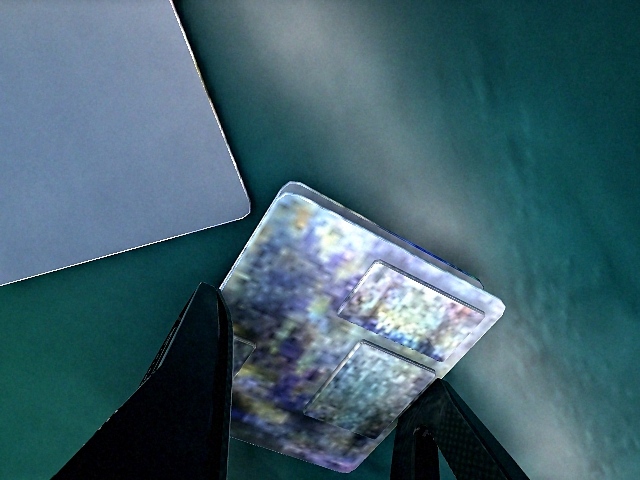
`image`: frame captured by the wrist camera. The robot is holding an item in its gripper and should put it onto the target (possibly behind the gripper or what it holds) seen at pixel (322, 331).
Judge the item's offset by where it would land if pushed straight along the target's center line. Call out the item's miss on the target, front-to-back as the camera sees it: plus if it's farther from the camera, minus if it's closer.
-4.2 mm
